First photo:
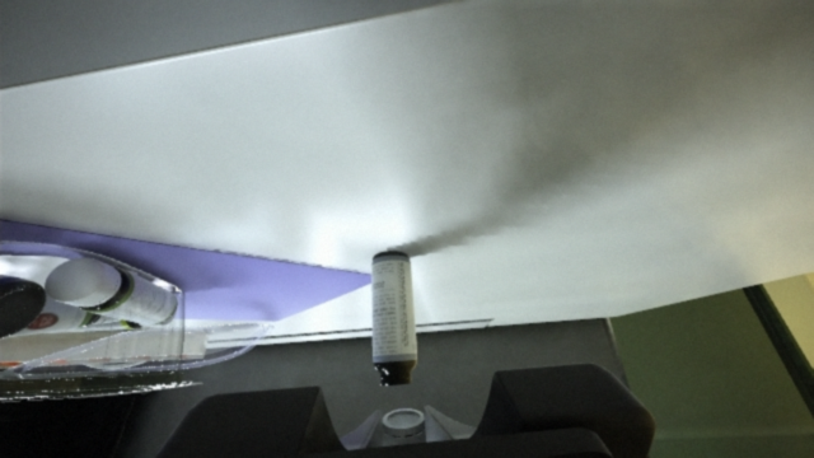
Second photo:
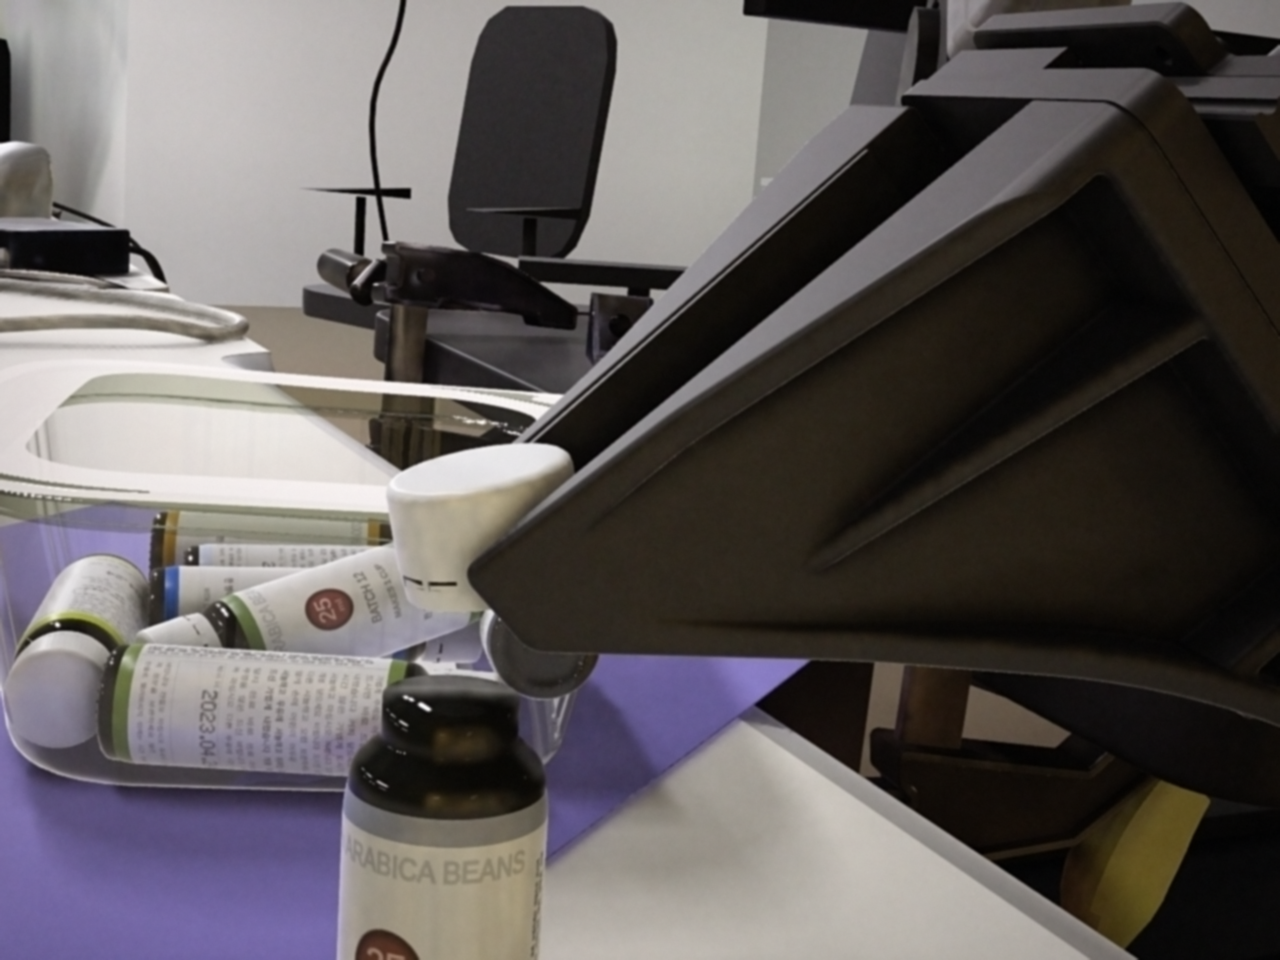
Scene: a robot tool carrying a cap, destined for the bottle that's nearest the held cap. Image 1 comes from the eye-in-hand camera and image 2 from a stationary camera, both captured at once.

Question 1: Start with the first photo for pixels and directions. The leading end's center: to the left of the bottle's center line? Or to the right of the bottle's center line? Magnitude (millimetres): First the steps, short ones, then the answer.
Leading end at (403, 417), bottle at (396, 383)
Gap along the axis ≈ 14.6 mm
Pushed straight on, it lands at (401, 384)
Its miss has a component of 5.7 px right
Scale that way ≈ 1.94 px/mm
Offset = 5.7 / 1.94 = 2.9 mm
Answer: 2.9 mm right
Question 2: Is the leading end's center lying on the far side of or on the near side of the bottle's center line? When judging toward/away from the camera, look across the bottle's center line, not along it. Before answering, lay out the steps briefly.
The first photo: leading end at (403, 417), bottle at (396, 383)
The second photo: leading end at (498, 580), bottle at (451, 695)
Let g be the gap along the axis, d the offset away from the first photo's camera, and s the offset to the right in the first photo
s ≈ 2.9 mm
In the first photo it looks 14.8 mm out along the axis: 1.0 g - 0.07 d = 14.8
In the second photo it looks 4.5 mm across the axis (right is positive): -0.98 d + 0.17 s = 4.5
Solving: g = 14.5 mm, d = -4.1 mm
Answer: near side
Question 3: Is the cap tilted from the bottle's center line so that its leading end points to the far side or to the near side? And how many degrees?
13 degrees to the near side
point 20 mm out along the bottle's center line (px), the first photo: (398, 429)
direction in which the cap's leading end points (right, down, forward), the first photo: [-0.06, -0.98, 0.19]
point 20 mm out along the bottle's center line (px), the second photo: (460, 528)
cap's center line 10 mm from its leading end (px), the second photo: (482, 497)
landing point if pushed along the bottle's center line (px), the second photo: (491, 702)
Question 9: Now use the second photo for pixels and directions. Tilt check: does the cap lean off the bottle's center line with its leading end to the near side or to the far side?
far side
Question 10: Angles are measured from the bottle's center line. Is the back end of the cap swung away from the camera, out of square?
No
